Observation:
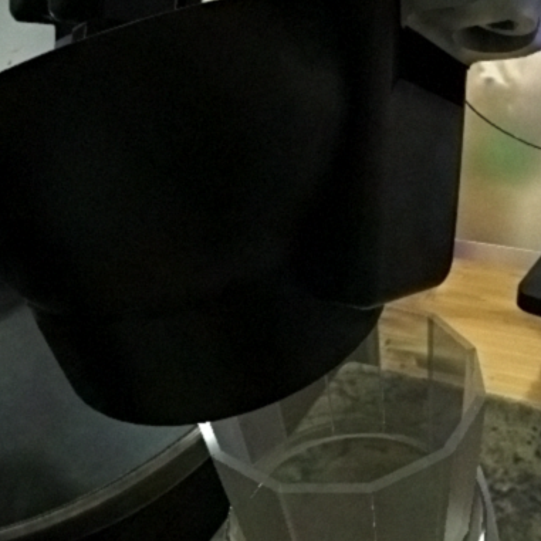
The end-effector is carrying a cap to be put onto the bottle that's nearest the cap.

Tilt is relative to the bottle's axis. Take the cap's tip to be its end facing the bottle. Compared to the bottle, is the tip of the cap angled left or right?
Right.

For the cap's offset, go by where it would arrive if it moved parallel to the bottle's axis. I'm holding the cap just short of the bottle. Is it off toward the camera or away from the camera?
It's off away from the camera.

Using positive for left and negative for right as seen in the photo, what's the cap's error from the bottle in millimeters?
+14 mm

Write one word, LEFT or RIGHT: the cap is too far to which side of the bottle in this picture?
LEFT
